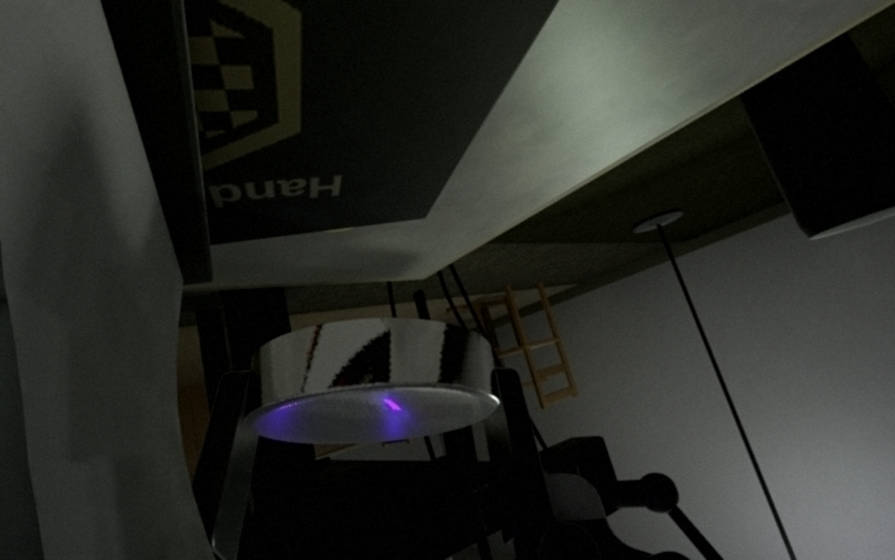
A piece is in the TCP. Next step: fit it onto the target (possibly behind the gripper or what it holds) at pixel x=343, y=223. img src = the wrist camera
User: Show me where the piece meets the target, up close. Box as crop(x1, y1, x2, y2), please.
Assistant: crop(190, 170, 570, 550)
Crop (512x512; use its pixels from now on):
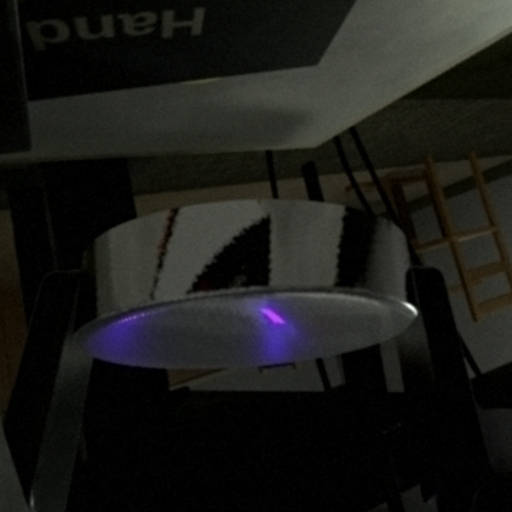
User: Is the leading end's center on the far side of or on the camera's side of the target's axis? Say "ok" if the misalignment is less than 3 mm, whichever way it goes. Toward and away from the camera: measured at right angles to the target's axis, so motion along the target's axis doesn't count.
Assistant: ok
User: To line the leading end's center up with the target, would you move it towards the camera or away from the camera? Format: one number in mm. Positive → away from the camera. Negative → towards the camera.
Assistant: 0.4
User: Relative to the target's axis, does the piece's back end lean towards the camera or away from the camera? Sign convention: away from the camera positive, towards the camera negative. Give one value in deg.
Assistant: -14
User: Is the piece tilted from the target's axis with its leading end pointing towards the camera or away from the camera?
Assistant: Away
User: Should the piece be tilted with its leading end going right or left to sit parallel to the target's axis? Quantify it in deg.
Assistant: 11° left
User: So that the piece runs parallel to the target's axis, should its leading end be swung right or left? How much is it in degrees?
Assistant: 11° left
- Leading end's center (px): (251, 263)
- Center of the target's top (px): (206, 72)
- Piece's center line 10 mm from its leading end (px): (253, 313)
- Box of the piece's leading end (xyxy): [82, 199, 405, 304]
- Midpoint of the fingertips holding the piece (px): (253, 269)
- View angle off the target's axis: 67°
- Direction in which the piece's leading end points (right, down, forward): [-0.10, -0.87, 0.47]
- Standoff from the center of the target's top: 42.8 mm
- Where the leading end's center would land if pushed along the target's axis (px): (208, 71)
